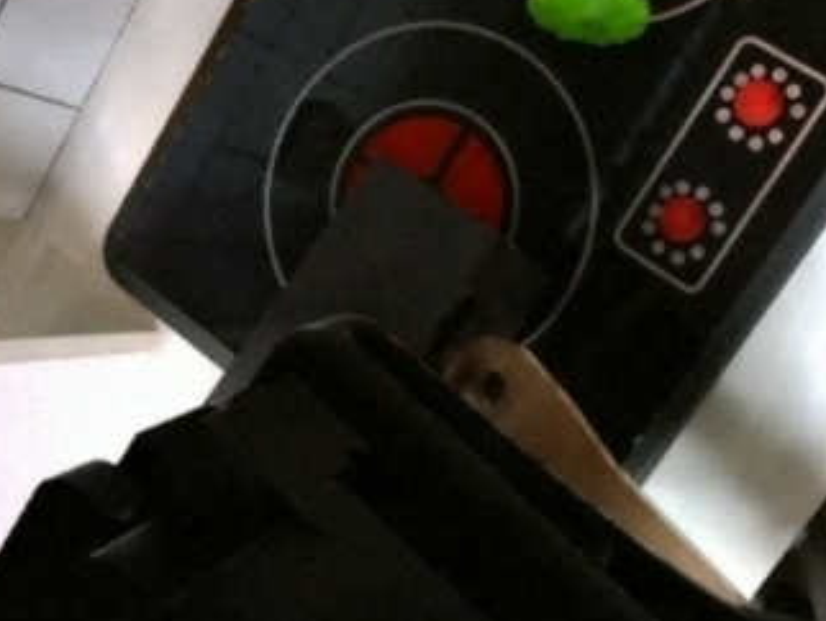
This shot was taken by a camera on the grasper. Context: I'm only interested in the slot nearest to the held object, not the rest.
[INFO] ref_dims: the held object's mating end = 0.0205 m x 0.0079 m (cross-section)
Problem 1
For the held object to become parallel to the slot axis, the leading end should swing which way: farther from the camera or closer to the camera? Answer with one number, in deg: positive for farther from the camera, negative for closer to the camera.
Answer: -1
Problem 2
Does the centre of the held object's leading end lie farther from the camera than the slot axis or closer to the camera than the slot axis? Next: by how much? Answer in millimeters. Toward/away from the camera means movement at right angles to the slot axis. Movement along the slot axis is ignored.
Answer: Closer, 0.4 mm
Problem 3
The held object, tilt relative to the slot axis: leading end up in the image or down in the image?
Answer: Up
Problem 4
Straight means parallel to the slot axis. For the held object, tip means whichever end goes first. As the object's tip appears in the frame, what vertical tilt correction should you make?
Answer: Tip tilted down
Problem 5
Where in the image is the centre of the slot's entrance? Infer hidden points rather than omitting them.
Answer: (444,339)
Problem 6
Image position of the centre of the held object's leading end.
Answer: (462,352)
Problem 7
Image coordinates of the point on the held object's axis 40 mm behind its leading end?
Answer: (589,492)
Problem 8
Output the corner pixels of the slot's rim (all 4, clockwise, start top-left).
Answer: (466,296), (478,301), (423,381), (408,380)
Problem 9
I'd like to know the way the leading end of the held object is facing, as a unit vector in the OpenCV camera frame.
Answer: [-0.68, -0.70, 0.22]
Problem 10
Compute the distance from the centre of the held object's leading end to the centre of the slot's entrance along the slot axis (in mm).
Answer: 5.1 mm
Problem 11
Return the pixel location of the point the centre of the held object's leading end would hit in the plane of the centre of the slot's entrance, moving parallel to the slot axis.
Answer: (444,338)
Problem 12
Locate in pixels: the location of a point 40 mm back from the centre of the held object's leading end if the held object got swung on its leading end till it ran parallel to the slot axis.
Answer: (614,463)
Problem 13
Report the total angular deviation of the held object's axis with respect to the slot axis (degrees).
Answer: 11 degrees
